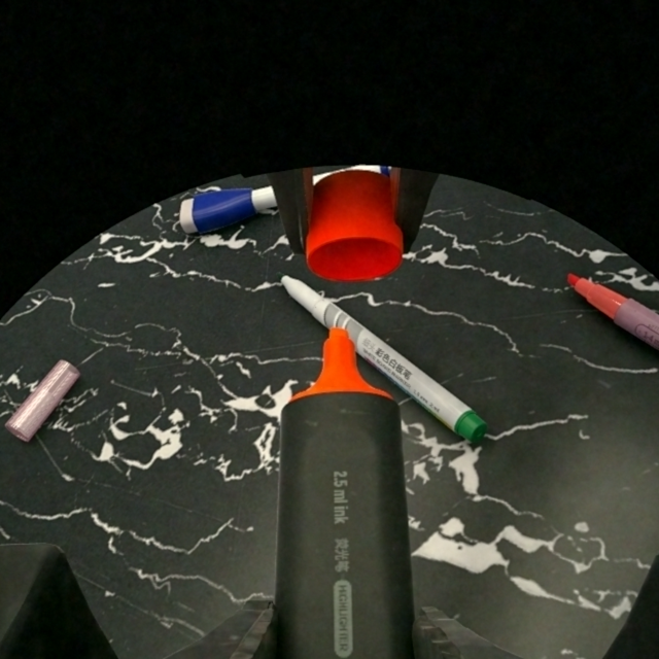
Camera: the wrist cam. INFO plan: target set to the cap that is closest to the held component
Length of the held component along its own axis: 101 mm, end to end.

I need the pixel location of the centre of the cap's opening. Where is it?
(354, 259)
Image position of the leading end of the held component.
(338, 327)
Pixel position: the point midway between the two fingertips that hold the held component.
(344, 595)
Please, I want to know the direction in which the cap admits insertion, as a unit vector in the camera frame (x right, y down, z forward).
[0.01, -0.74, 0.67]
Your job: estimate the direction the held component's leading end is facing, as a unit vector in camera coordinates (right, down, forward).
[0.00, -0.73, 0.68]
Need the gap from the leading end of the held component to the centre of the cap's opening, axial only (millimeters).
27.4
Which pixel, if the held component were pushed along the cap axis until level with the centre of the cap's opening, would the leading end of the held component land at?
(339, 254)
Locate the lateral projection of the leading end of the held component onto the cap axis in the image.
(356, 333)
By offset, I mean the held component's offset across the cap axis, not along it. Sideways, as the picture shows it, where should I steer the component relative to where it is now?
Further right
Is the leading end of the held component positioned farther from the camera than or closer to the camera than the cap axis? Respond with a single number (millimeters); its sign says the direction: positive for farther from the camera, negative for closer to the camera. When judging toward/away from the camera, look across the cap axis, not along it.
-2.2
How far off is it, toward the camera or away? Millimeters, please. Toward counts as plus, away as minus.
+2.2 mm
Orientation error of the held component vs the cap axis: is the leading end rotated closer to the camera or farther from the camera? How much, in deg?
1 degree farther
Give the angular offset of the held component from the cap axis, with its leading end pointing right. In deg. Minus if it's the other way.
-1
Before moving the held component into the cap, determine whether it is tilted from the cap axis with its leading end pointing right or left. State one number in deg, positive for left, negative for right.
1
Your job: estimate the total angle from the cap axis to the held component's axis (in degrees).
1
